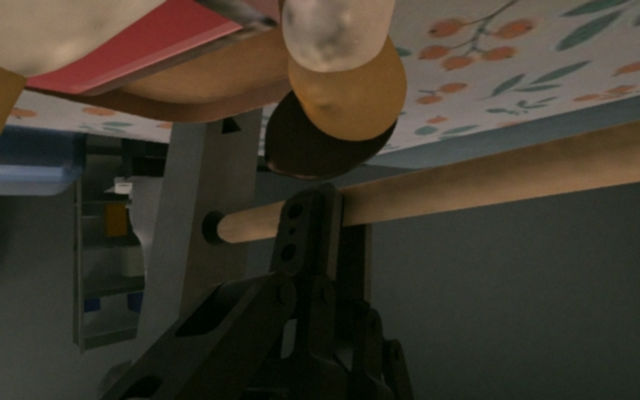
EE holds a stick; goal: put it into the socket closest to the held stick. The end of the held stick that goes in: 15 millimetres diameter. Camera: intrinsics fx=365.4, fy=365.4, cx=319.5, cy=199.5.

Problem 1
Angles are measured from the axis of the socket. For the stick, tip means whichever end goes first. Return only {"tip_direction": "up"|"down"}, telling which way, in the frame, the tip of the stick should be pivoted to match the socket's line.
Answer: {"tip_direction": "up"}
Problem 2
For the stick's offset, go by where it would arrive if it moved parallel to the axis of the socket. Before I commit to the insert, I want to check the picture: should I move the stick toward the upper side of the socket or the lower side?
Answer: Move it toward the upper side in the picture.
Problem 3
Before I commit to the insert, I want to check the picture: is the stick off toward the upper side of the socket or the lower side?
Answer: It's off toward the lower side in the picture.
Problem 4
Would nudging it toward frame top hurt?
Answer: No
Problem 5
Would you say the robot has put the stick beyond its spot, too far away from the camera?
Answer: No
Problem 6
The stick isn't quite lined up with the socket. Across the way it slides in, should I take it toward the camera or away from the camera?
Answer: away
